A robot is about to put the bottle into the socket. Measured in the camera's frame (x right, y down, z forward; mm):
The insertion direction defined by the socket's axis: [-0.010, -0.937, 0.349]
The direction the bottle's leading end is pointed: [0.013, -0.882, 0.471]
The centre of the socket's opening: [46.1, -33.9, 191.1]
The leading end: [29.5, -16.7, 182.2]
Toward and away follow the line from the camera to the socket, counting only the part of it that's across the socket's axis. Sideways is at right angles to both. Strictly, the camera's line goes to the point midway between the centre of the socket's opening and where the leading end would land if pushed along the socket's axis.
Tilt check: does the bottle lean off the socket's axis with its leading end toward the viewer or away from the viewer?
Away
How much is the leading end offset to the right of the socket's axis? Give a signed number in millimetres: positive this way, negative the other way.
-15.9
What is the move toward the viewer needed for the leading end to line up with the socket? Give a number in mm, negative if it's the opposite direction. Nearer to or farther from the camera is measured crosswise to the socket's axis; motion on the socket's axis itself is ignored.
-6.1
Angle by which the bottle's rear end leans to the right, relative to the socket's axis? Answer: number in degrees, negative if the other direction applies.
0.5
